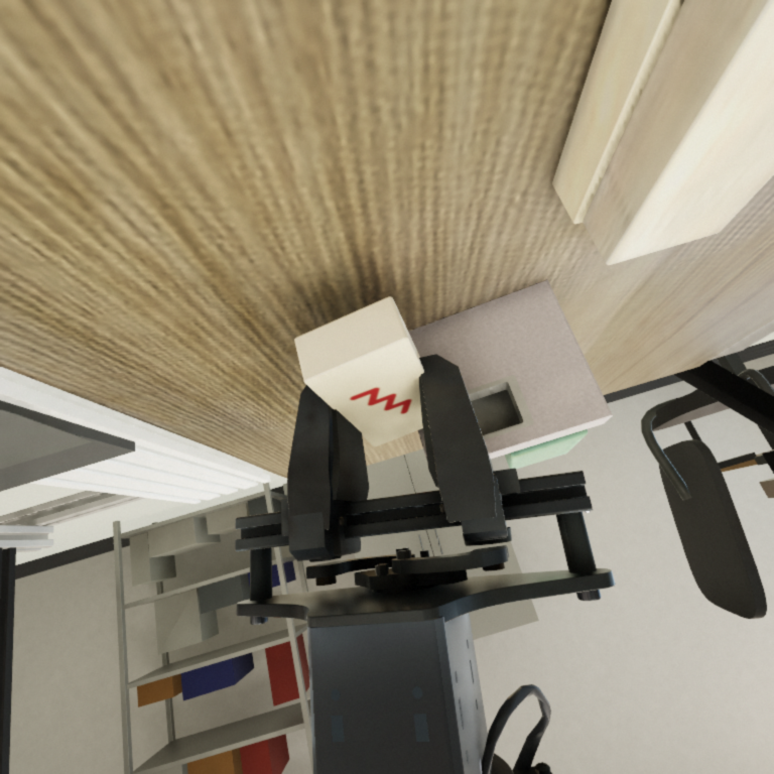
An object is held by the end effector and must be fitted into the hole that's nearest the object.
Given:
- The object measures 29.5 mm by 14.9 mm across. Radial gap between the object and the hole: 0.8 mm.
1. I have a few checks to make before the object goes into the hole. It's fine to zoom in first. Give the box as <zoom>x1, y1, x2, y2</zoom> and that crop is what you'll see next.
<zoom>220, 200, 610, 590</zoom>
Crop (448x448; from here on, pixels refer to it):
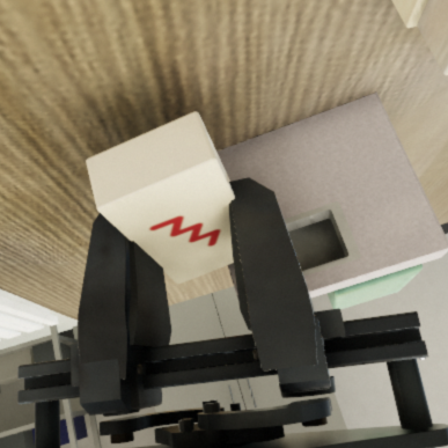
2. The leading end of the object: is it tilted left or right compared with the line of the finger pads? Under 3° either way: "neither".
neither
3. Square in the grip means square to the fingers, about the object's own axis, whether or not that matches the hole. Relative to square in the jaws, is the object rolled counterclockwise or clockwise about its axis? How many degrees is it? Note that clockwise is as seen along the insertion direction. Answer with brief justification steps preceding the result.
Across its leading end, its midline runs from [171, 265] to [253, 232]
Square in the fingers, that would run from [170, 256] to [255, 241]
So it's rolled about 13° counterclockwise
Answer: counterclockwise, 13°
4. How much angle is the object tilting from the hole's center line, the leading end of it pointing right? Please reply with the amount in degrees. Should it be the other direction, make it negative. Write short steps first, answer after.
Leading end at [212, 249]
50 mm back along its center line: [163, 179]
If it were straight, that would be at [168, 204]
The difference has a component of 5.9 px left
At about 3.99 px/mm, that's 5.9 / 3.99 = 1.5 mm
Its tail end leans asin(1.5 / 50) = 2° that way, so its leading end points right
Answer: 2
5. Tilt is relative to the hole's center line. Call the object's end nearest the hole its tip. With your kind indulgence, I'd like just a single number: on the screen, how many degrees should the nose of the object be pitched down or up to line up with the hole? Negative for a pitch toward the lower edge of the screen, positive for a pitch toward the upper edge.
+8°
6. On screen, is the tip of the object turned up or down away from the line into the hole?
down
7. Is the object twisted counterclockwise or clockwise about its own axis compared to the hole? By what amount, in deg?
counterclockwise, 4°
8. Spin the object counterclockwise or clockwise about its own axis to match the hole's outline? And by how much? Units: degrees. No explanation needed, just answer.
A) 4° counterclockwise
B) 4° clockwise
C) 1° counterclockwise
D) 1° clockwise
B
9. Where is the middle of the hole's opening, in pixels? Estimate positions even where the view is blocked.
[293, 247]
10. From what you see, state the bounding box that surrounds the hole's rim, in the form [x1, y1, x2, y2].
[240, 208, 349, 286]
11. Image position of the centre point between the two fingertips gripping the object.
[188, 205]
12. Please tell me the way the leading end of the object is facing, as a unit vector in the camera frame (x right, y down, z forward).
[0.27, 0.40, 0.87]
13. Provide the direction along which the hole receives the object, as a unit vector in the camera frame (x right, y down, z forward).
[0.25, 0.28, 0.93]
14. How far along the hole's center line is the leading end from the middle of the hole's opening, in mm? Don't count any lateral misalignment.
Hard to tell when looking along the axis: probably 0 to 9 mm. A side view would help.
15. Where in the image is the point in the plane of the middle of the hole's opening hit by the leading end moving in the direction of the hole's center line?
[213, 251]
